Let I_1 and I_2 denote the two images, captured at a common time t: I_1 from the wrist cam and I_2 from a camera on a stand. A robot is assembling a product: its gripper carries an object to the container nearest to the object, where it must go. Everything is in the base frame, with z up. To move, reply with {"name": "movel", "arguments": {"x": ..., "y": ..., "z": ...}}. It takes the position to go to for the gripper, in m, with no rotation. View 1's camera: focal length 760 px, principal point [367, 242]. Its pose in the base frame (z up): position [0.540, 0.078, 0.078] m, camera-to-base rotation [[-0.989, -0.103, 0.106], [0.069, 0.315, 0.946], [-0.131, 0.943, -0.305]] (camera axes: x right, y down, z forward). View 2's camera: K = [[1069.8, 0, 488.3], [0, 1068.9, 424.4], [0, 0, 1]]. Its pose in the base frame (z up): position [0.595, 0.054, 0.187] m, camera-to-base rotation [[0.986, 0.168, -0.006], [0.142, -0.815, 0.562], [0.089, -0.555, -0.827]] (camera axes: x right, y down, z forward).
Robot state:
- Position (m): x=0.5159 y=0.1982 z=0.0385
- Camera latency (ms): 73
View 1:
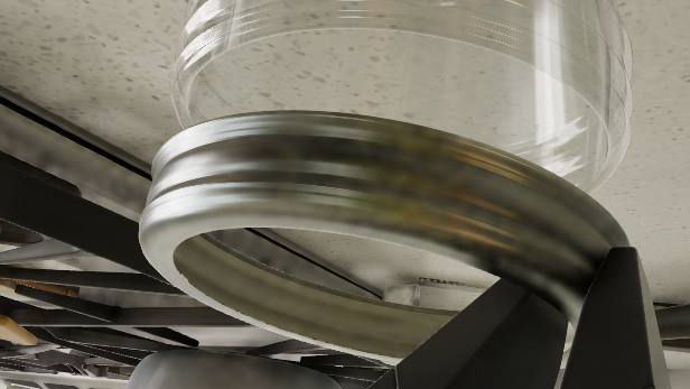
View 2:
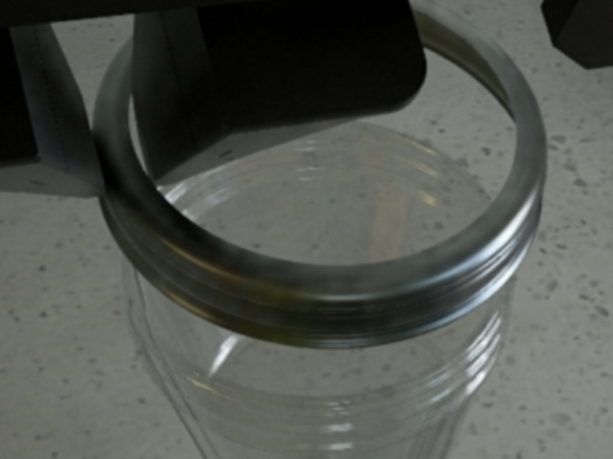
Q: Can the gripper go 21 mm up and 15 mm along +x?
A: {"name": "movel", "arguments": {"x": 0.5309, "y": 0.1982, "z": 0.0595}}
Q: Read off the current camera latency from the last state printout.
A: 73 ms
